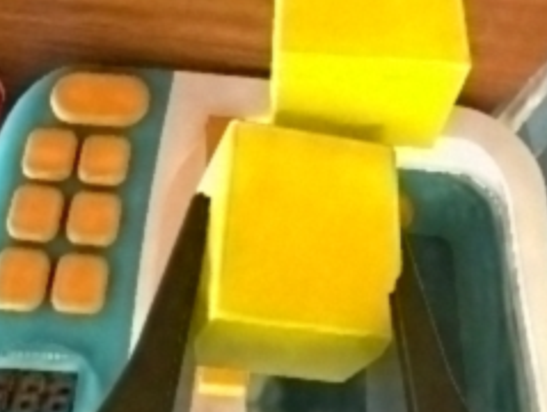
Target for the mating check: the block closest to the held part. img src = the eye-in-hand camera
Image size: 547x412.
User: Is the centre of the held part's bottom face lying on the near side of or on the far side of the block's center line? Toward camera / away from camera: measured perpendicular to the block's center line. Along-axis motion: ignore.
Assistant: far side
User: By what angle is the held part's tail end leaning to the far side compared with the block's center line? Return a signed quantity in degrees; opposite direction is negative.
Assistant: 1
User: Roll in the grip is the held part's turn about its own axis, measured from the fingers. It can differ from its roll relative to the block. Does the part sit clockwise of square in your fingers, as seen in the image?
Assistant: Yes
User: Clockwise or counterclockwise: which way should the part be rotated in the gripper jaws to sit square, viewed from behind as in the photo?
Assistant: Counterclockwise
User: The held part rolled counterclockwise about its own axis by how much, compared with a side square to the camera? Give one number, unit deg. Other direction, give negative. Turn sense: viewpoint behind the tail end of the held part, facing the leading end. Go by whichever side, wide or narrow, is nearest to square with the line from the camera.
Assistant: -15
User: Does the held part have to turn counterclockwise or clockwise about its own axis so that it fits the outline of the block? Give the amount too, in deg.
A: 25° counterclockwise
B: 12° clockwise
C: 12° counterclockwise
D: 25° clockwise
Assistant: C
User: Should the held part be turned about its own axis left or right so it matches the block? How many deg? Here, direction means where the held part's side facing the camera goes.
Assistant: 12° left
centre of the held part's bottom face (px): [292, 166]
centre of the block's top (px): [362, 106]
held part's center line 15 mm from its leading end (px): [288, 254]
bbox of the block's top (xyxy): [265, 53, 473, 151]
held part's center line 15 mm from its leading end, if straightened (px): [288, 254]
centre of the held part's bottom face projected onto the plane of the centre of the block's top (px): [293, 148]
